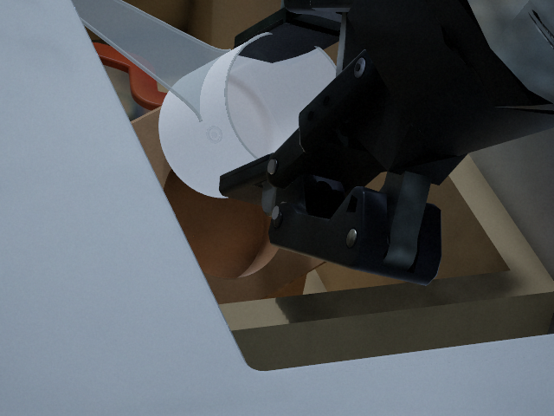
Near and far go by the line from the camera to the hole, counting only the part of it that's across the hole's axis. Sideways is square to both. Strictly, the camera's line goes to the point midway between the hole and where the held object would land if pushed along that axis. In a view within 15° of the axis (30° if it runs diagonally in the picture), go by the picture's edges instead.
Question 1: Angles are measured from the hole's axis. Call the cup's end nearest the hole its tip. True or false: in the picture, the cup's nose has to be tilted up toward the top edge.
False
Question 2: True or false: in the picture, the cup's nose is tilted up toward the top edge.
True
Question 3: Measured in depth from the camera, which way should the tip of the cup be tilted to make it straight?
Away from the camera
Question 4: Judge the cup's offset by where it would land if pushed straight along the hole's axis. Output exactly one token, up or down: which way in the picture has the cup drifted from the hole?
up
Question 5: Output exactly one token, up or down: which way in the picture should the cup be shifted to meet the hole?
down
